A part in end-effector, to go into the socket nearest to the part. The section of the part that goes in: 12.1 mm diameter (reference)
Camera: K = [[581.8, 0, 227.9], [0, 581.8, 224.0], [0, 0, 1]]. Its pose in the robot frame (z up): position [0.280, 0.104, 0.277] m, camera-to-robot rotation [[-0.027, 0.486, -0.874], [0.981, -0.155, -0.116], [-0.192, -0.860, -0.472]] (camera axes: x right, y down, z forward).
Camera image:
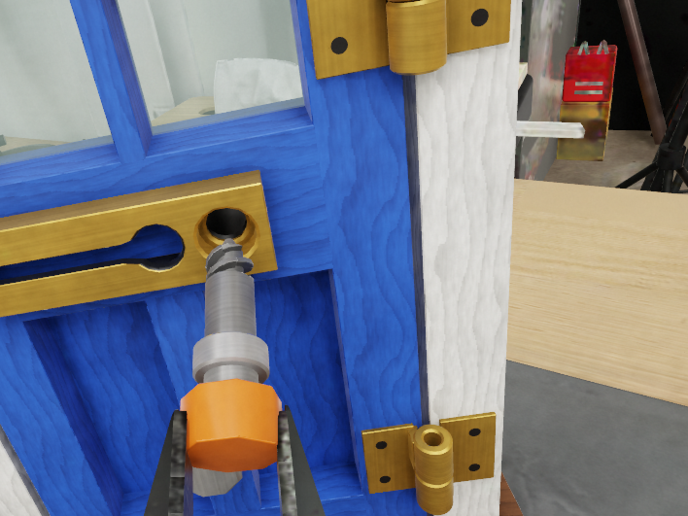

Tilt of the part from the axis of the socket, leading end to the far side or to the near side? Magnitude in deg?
near side, 22°
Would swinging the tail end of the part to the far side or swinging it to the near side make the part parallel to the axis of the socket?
near side
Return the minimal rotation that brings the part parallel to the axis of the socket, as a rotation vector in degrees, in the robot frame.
[1, -21, 4]
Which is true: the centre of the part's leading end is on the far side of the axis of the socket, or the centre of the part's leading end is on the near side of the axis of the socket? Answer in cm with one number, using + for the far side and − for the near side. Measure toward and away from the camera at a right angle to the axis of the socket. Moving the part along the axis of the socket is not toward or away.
-0.91
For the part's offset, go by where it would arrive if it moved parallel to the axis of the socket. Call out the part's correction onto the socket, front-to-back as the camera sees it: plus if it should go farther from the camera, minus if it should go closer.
+9.1 mm
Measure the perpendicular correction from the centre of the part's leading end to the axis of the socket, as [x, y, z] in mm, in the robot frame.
[0.1, -2.2, -8.8]
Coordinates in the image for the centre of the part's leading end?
(229, 240)
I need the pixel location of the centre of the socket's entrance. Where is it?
(226, 235)
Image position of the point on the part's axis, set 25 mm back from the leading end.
(230, 324)
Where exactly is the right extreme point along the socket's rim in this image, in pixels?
(257, 235)
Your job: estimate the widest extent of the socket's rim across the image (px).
60 px
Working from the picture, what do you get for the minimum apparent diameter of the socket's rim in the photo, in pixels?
51 px
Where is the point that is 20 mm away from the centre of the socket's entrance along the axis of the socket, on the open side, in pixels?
(227, 273)
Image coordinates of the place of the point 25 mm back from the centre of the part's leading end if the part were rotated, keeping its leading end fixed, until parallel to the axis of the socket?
(230, 296)
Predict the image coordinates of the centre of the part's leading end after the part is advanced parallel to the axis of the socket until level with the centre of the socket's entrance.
(228, 208)
